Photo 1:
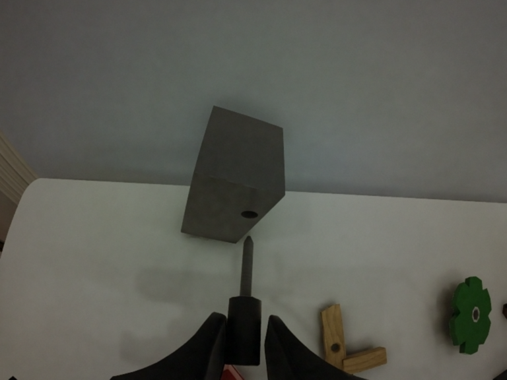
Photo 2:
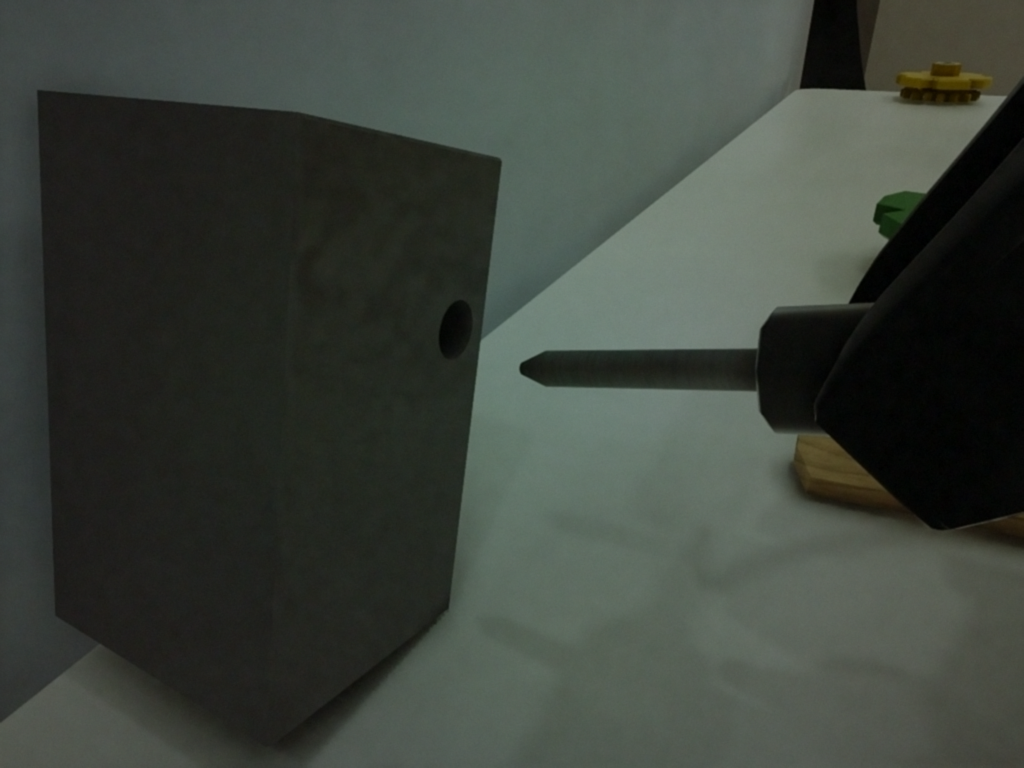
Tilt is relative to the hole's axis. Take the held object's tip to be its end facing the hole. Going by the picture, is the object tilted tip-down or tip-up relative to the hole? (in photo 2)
tip-down

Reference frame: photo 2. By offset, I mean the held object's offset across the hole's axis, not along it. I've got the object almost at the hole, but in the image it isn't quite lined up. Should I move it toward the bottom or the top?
top

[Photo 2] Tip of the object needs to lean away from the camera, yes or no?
No

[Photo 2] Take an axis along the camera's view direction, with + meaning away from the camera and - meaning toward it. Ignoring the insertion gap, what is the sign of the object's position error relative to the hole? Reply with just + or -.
+
